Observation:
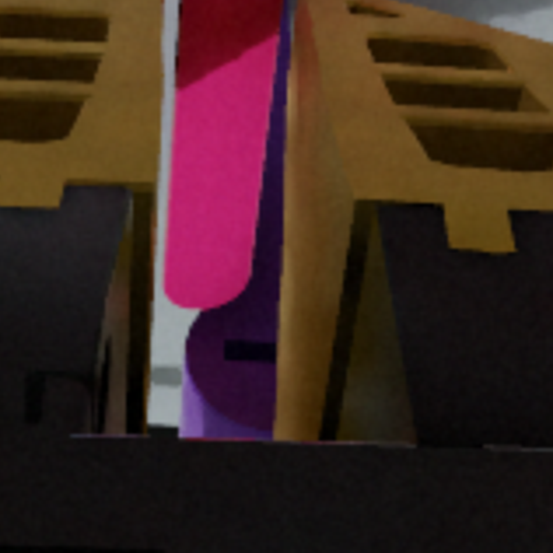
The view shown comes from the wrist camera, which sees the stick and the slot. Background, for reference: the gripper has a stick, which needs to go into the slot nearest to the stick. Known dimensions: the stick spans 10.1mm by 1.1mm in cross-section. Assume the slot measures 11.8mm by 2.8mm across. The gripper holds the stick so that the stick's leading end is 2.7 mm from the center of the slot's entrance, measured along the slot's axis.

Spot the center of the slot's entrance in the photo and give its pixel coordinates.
(275, 352)
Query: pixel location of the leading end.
(203, 305)
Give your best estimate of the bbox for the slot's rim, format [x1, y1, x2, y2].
[224, 339, 326, 365]
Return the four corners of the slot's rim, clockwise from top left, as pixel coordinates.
(224, 339), (326, 344), (326, 365), (224, 360)
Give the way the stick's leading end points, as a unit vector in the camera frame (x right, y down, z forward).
[-0.08, 0.80, 0.59]
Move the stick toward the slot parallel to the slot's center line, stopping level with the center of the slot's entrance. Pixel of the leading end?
(202, 320)
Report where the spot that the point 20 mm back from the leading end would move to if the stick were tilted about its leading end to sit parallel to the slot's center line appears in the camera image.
(212, 188)
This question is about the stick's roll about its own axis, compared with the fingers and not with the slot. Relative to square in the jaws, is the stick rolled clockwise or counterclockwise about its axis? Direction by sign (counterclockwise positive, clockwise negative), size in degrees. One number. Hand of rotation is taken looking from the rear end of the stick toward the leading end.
+12
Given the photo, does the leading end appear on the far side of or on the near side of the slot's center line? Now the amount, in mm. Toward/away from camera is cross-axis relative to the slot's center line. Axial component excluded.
3.3 mm to the far side
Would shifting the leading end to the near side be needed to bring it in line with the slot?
Yes
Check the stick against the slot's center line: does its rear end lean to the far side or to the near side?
Far side
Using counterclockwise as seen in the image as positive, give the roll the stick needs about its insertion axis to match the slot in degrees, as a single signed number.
-12
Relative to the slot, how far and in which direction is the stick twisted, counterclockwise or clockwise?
It's twisted 12° counterclockwise.
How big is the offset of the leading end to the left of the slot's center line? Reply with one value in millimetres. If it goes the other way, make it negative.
+8.9
